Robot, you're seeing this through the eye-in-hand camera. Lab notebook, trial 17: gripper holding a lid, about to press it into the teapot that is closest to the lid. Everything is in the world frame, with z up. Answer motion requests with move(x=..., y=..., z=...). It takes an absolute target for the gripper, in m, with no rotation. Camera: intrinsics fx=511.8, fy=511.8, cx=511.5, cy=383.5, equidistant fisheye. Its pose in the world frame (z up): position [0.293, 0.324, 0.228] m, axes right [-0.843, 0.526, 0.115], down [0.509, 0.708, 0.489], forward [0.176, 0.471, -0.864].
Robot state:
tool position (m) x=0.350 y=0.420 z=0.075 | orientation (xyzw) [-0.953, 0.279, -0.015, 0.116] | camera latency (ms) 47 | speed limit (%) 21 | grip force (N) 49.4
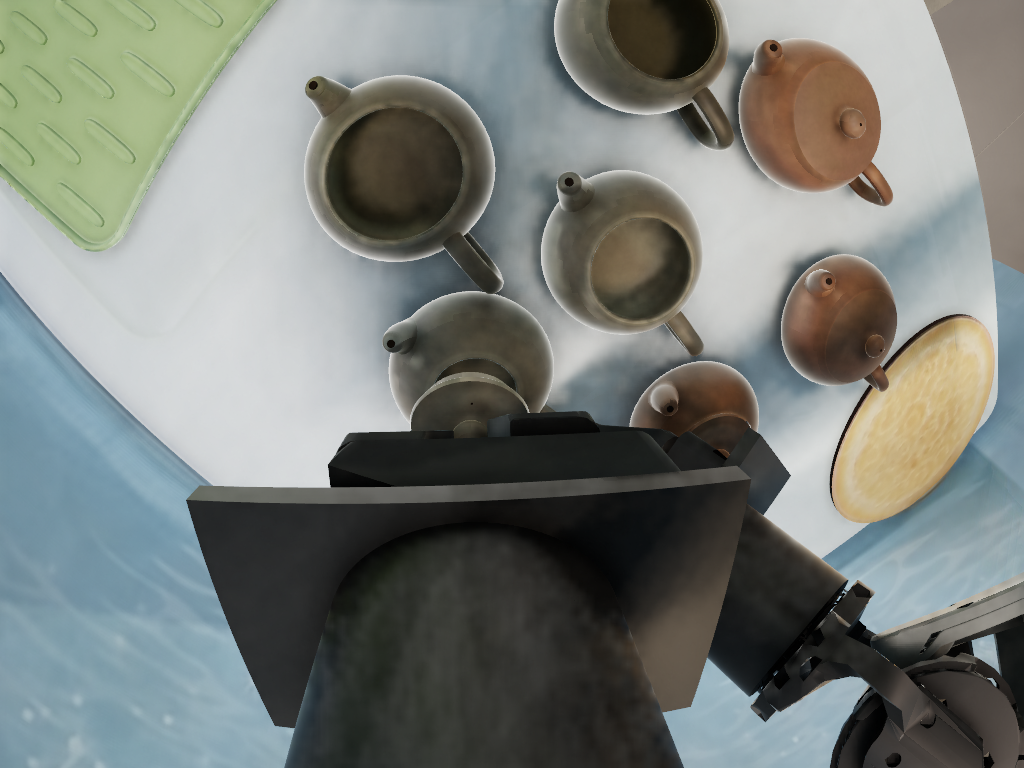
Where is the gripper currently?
x=0.350 y=0.420 z=0.075
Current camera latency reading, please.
47 ms
